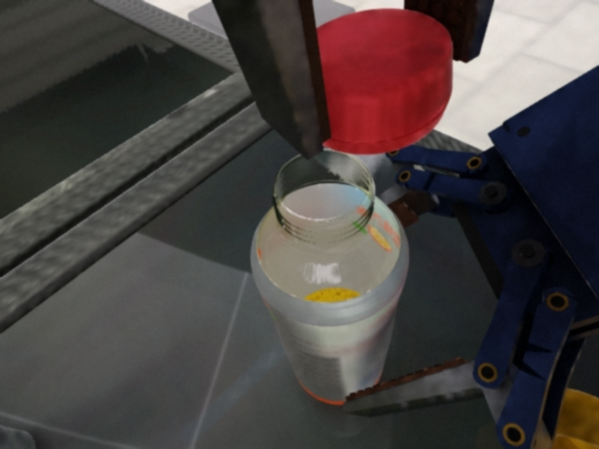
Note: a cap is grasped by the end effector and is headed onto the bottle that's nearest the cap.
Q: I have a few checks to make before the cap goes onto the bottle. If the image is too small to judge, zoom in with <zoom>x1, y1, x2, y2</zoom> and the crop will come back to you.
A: <zoom>150, 0, 510, 360</zoom>
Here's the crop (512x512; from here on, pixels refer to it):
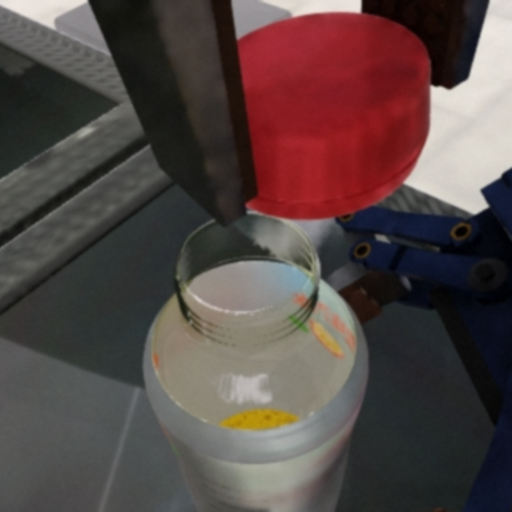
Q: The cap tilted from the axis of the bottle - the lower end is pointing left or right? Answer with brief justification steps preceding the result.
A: Lower end at [314, 155]
10 mm back along its center line: [312, 107]
If it were straight, that would be at [316, 107]
The difference has a component of 4.5 px left
At about 5.82 px/mm, that's 4.5 / 5.82 = 0.8 mm
Its tail end leans asin(0.8 / 10) = 5° that way, so its lower end points right
Answer: right
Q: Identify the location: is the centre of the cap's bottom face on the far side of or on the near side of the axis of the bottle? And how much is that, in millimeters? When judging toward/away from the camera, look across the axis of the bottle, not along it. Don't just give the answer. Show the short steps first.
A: Lower end at [314, 155], bottle at [244, 259]
Gap along the axis ≈ 18.5 mm
Pushed straight on, it lands at [310, 226]
Its miss has a component of 31.1 px to the far side
Scale that way ≈ 3.38 px/mm
Offset = 31.1 / 3.38 = 9.2 mm
Answer: 9.2 mm to the far side
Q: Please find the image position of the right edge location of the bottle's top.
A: [317, 257]
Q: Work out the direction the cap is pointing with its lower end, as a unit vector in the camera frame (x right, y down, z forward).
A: [0.19, 0.59, 0.79]
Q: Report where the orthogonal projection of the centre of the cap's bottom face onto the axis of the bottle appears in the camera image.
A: [238, 190]
